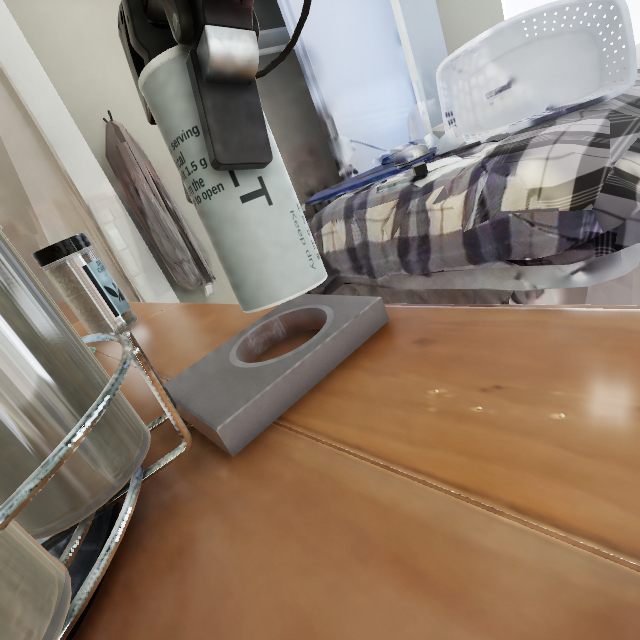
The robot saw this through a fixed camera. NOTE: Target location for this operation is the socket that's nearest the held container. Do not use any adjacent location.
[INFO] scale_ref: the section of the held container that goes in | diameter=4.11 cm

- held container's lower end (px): (285, 294)
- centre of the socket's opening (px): (281, 333)
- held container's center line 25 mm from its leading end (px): (263, 241)
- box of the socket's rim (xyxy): [235, 308, 327, 362]
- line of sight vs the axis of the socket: 68 deg
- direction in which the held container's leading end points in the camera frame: [0.37, 0.90, 0.23]
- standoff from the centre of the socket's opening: 15.1 mm
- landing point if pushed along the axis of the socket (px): (298, 323)
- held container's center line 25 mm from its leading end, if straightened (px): (261, 242)
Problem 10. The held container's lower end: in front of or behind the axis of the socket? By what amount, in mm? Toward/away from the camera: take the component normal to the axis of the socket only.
1.7 mm behind
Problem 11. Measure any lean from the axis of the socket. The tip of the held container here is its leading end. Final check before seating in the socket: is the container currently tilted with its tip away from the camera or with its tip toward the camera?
It is tilted with its tip 9° toward the camera.
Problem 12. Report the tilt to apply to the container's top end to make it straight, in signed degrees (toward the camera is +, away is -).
+9°
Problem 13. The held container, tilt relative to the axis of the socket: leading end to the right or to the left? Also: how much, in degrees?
2 deg left
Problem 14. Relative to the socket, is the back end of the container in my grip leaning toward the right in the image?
Yes
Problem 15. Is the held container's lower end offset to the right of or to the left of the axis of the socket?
right
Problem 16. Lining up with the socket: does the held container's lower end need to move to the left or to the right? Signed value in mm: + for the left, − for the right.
+9.3
